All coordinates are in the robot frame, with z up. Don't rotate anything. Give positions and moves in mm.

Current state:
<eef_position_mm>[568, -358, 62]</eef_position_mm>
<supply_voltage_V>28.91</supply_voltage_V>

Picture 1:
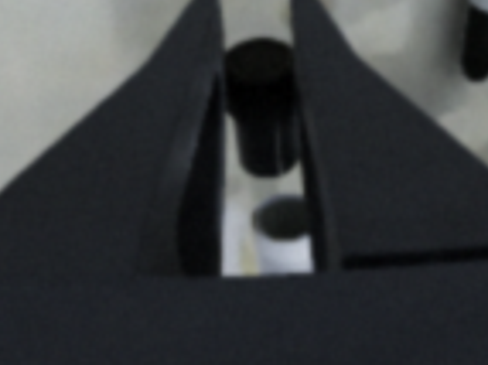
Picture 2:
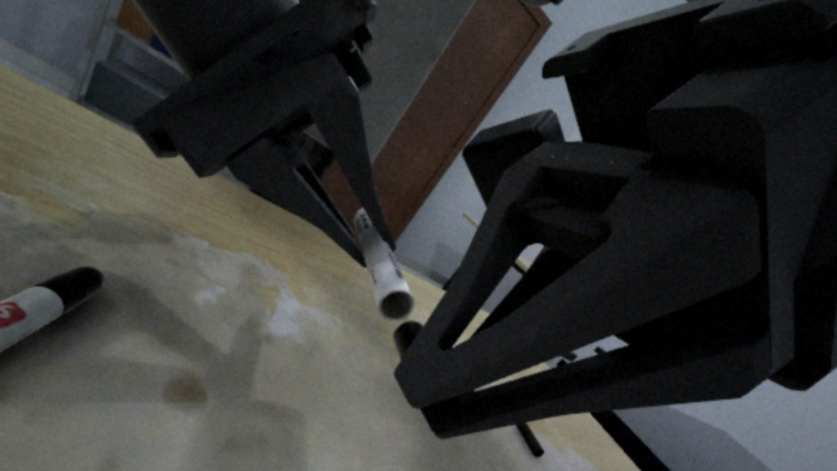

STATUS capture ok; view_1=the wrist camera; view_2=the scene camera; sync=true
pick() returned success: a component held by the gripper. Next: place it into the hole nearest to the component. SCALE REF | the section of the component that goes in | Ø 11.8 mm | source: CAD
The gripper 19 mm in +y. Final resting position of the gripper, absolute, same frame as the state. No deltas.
[568, -339, 62]

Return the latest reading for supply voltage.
28.91 V
